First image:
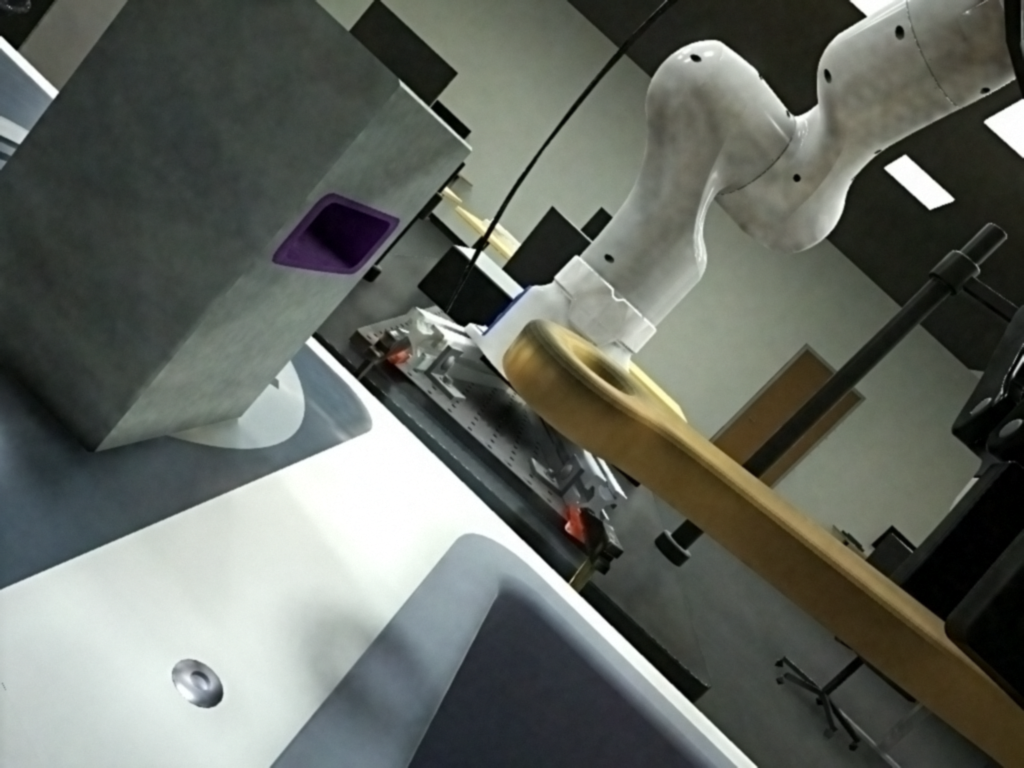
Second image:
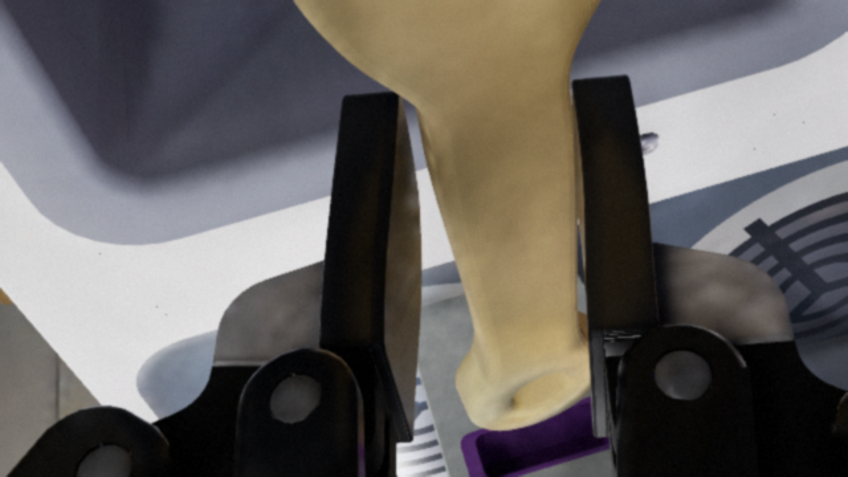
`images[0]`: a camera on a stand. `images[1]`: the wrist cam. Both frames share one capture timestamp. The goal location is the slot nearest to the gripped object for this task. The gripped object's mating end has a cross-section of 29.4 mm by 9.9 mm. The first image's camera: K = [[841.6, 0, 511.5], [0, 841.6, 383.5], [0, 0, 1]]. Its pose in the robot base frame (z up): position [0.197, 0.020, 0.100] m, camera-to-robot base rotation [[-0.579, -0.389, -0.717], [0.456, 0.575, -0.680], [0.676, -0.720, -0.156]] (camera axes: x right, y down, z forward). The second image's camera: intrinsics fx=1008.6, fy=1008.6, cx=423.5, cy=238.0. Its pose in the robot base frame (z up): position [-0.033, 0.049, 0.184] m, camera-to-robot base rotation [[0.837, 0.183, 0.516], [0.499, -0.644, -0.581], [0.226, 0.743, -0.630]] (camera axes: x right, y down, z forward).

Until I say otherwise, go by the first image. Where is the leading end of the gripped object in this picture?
(516, 336)
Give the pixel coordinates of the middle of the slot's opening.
(342, 239)
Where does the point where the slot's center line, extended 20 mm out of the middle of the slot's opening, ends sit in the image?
(427, 320)
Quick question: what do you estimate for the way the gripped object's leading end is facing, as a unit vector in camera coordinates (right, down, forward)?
[-0.77, -0.63, 0.06]
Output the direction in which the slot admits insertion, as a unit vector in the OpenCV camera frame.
[-0.72, -0.69, 0.07]
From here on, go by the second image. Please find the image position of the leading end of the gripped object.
(537, 402)
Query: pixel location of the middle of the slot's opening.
(543, 438)
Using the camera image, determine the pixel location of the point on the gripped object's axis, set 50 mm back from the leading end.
(518, 275)
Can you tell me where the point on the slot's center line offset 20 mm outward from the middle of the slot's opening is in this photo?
(538, 396)
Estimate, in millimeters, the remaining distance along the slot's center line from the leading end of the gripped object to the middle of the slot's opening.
32.7 mm
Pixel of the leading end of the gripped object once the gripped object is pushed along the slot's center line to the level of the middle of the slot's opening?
(546, 472)
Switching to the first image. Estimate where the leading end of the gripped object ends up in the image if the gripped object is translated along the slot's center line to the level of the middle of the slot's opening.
(377, 204)
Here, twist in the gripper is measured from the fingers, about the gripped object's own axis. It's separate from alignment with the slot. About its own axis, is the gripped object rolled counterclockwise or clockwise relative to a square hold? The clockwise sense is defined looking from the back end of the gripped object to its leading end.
Counterclockwise
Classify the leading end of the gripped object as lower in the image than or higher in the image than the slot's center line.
Higher
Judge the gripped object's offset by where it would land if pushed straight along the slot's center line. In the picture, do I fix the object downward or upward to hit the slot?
Fix it downward in the picture.
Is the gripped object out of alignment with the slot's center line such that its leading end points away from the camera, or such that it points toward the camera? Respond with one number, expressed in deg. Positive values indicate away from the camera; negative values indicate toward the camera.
-1
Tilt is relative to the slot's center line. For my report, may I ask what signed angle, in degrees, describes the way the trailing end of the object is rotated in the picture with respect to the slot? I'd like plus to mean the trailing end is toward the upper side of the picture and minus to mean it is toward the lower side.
+5°
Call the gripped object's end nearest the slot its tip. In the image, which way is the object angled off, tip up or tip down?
Tip down
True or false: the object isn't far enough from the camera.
False
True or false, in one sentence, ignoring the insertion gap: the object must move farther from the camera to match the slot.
False, it must not move farther from the camera.
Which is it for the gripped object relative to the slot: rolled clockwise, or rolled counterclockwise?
Counterclockwise
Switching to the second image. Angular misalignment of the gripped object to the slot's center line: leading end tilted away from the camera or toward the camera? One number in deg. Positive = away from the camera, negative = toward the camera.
5
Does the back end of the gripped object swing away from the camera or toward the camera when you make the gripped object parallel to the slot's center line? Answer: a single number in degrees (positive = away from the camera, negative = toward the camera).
5
